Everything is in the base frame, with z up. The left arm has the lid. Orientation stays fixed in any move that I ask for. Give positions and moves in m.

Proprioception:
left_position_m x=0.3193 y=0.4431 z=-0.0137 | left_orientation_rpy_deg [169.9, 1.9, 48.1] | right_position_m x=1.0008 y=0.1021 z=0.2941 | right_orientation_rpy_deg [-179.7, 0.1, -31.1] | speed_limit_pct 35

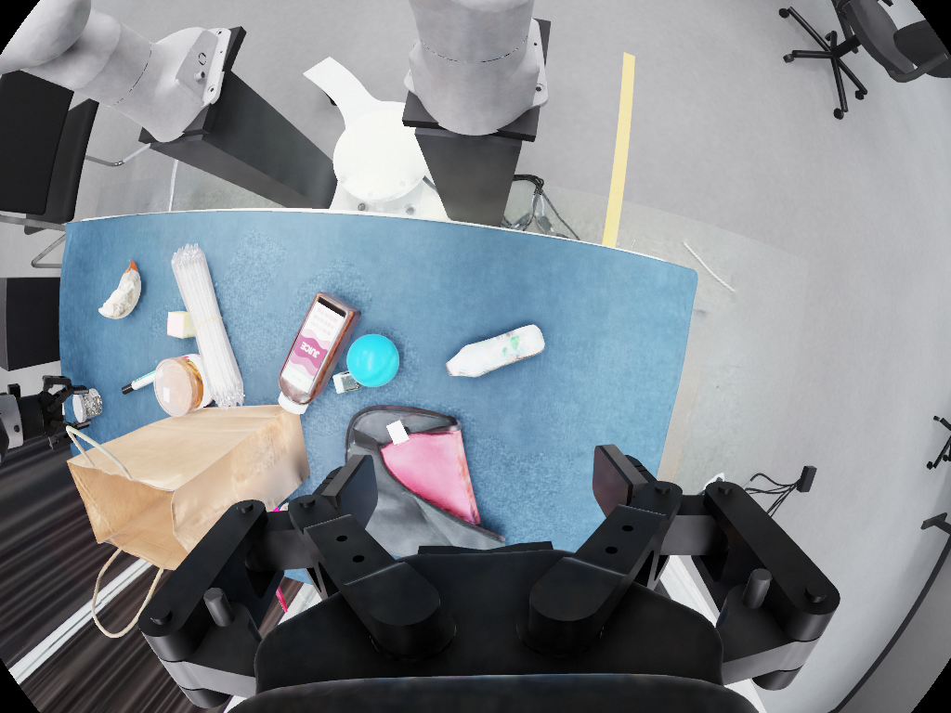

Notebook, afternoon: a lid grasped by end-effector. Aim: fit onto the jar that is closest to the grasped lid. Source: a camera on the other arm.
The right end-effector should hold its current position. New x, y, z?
x=1.0008 y=0.1021 z=0.2941
